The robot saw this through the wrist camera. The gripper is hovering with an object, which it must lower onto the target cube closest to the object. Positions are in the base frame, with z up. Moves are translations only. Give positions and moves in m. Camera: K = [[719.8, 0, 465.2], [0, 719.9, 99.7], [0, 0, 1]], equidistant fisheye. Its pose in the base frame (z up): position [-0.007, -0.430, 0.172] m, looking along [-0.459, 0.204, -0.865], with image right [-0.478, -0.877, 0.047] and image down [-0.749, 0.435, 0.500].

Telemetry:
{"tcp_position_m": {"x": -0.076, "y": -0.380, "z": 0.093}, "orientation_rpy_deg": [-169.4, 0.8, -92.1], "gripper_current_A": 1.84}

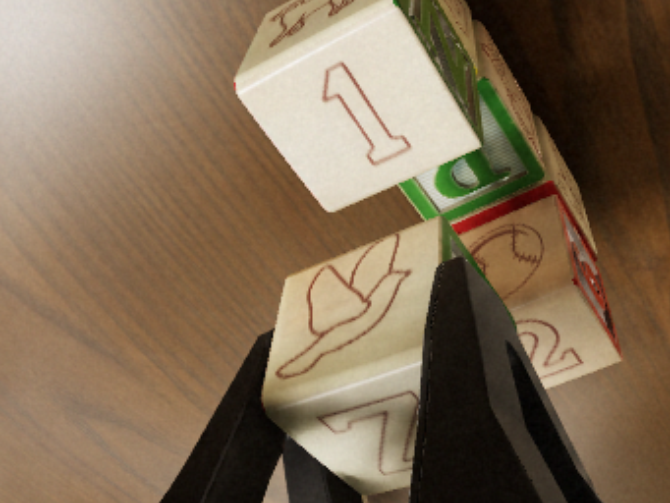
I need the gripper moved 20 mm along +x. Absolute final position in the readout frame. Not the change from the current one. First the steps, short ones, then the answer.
Now at {"x": -0.076, "y": -0.380, "z": 0.093}
Move by {"x": 0.020, "y": 0.000, "z": 0.000}
x: -0.076 + 0.020 = -0.056
y: -0.380 + 0.000 = -0.380
z: 0.093 + 0.000 = 0.093
Final answer: {"x": -0.056, "y": -0.380, "z": 0.093}
